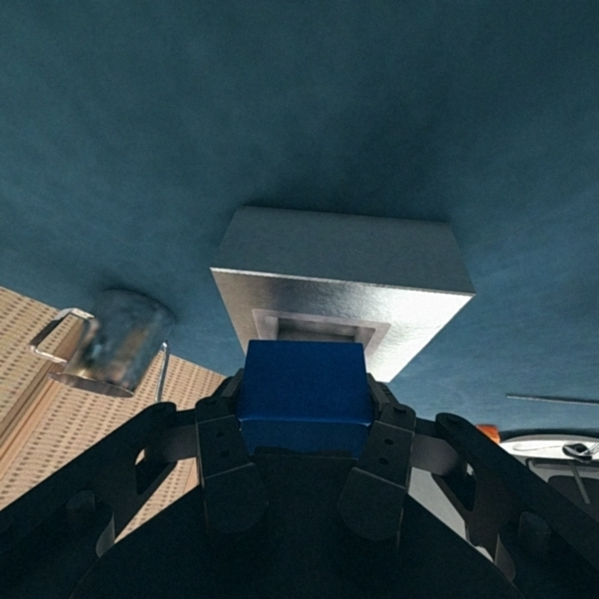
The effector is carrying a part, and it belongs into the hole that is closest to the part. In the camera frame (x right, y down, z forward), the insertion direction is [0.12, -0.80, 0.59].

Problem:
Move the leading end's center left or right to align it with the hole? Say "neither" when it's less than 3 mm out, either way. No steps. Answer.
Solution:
Right
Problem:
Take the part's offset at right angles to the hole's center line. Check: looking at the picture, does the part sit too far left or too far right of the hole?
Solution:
Too far left
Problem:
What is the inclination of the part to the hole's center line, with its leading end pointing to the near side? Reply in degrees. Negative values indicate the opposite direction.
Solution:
1
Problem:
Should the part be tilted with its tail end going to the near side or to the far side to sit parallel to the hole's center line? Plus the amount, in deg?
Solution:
1° to the near side
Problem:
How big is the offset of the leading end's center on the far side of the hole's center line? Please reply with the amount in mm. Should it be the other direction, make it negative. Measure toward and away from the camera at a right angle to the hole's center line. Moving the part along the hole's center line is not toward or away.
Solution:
1
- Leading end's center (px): [304, 362]
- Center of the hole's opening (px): [315, 346]
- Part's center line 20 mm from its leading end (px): [304, 394]
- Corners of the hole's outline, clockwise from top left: [264, 315], [376, 328], [354, 369], [272, 359]
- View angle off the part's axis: 69°
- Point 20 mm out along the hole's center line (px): [313, 375]
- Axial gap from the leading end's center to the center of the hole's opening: 12 mm
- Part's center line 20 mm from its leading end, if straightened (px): [301, 394]
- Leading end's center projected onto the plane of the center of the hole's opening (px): [306, 346]
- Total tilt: 5°
